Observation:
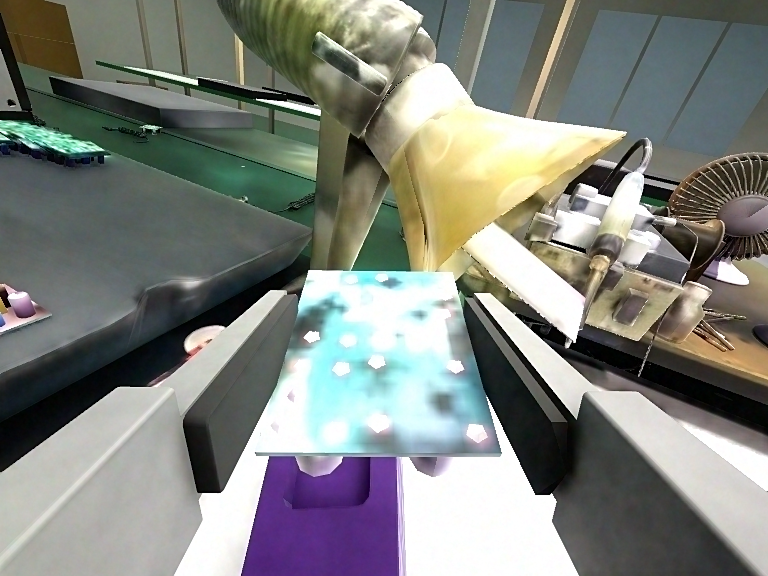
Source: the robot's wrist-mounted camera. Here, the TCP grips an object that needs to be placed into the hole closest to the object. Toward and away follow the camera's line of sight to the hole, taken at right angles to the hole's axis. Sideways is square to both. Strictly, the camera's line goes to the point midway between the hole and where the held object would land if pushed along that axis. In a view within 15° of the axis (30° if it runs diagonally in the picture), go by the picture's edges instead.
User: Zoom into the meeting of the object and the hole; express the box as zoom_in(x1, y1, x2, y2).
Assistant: zoom_in(270, 156, 690, 576)
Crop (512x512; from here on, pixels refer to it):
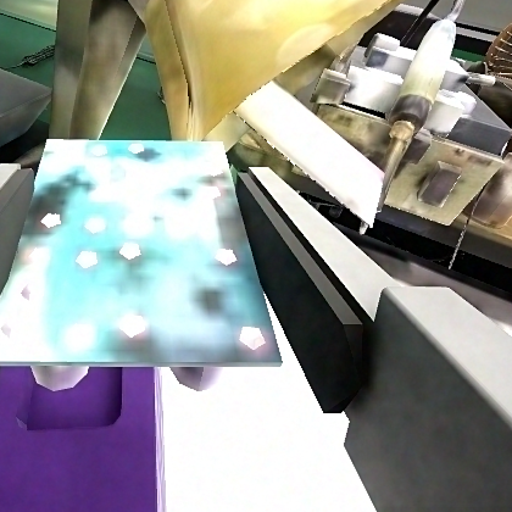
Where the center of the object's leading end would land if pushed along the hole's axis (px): (163, 382)
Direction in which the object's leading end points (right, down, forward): [-0.02, 0.78, 0.63]
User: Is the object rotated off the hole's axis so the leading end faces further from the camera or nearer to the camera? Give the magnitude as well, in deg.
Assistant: Nearer, 1°
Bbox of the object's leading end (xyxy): [26, 196, 230, 396]
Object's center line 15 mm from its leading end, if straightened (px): (120, 234)
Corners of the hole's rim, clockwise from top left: (39, 291), (125, 286), (121, 427), (13, 430)
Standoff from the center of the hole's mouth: 7.22 cm
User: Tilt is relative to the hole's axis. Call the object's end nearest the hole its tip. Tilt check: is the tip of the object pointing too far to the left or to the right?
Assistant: left
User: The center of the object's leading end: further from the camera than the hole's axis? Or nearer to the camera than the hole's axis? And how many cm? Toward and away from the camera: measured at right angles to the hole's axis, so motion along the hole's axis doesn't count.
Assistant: Nearer, 2.62 cm
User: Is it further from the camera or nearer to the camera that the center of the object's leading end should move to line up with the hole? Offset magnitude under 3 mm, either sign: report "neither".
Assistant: Further
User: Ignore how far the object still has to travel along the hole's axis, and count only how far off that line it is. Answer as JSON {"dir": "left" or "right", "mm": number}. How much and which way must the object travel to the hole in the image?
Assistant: {"dir": "left", "mm": 22.2}
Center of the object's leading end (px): (132, 275)
